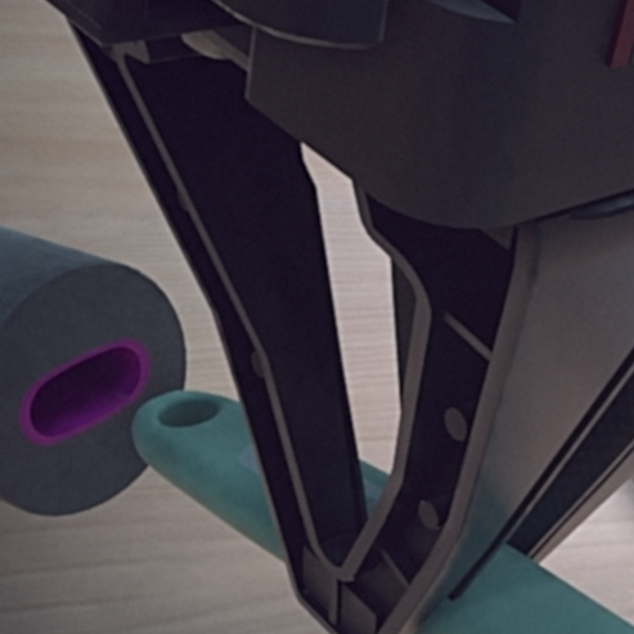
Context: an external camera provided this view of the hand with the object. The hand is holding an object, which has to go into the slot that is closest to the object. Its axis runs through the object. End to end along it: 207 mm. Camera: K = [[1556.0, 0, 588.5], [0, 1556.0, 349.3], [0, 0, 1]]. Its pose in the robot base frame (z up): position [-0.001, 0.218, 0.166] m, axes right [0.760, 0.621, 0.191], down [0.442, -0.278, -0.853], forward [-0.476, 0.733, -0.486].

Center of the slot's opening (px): (87, 390)
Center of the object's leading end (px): (155, 410)
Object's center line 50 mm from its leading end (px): (404, 555)
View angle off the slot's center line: 42°
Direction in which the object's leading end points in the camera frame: [-0.72, -0.29, 0.63]
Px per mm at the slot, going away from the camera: 5.8
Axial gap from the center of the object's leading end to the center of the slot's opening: 10.5 mm
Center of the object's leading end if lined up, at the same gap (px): (140, 411)
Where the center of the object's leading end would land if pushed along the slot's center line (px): (102, 390)
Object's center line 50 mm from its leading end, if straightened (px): (454, 524)
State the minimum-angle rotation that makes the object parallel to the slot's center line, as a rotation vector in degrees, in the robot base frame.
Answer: [-2, -1, 9]
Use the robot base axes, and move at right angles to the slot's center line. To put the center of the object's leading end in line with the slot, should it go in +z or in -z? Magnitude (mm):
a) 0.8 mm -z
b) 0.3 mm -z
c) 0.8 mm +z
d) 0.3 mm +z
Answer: c
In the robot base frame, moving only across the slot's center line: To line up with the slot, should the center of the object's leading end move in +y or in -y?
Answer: -y
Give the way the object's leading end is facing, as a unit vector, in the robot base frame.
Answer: [-0.98, 0.09, -0.19]
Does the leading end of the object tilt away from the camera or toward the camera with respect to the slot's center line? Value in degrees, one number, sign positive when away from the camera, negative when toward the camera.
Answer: 7
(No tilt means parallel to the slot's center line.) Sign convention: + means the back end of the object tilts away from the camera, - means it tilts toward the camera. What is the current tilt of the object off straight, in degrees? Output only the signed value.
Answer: -7
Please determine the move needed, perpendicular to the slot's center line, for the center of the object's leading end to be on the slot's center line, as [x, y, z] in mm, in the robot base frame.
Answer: [0.0, -2.5, 0.8]
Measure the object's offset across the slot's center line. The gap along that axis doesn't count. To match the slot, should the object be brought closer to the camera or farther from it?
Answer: Closer
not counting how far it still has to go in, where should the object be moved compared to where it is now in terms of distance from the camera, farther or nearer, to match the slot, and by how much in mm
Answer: nearer, 2.5 mm
